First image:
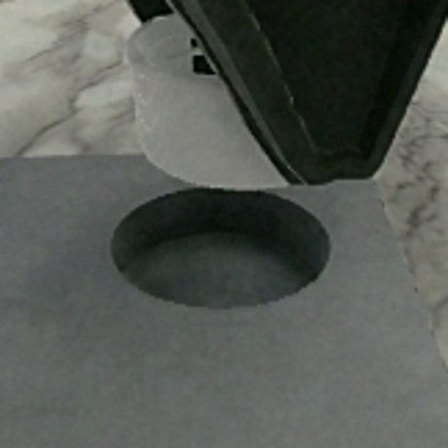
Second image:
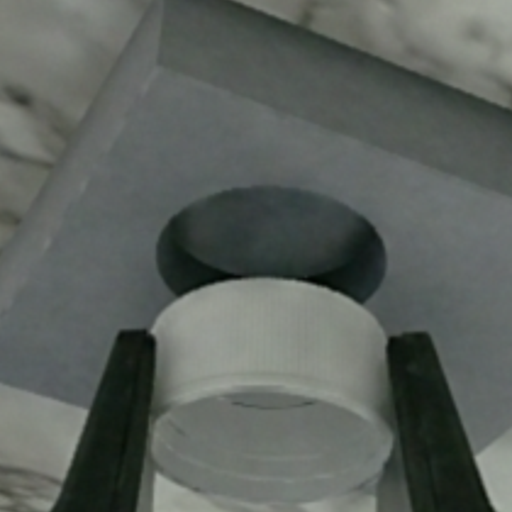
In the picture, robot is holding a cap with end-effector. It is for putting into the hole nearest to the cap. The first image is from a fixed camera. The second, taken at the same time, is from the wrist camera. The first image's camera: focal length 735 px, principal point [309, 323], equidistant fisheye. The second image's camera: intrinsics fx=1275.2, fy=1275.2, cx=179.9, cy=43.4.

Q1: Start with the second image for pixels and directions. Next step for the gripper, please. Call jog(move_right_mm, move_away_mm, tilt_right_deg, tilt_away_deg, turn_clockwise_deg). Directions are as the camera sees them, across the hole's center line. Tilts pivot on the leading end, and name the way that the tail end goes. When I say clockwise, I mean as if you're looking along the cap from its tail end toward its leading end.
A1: jog(0.0, 4.3, 0, -4, 0)
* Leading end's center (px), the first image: [250, 137]
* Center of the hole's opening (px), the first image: [220, 240]
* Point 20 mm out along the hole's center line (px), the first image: [223, 112]
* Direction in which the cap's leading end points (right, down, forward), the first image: [-0.03, 0.74, 0.67]
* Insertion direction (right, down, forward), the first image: [-0.08, 0.77, 0.63]
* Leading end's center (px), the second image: [268, 339]
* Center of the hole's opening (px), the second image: [270, 262]
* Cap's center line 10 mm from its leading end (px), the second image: [266, 411]
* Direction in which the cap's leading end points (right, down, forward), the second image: [0.06, -0.73, 0.68]
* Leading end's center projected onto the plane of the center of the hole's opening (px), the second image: [270, 242]
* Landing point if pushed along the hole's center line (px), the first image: [246, 232]

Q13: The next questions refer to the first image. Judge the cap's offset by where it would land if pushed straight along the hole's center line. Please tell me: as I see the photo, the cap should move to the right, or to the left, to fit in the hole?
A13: To the left

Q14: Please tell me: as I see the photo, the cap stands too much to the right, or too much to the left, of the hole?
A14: Too much to the right

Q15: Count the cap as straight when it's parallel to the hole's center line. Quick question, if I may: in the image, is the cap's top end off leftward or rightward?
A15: It is off 3.2° leftward.

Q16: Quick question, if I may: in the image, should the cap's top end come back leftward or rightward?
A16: It should come back 3.2° rightward.
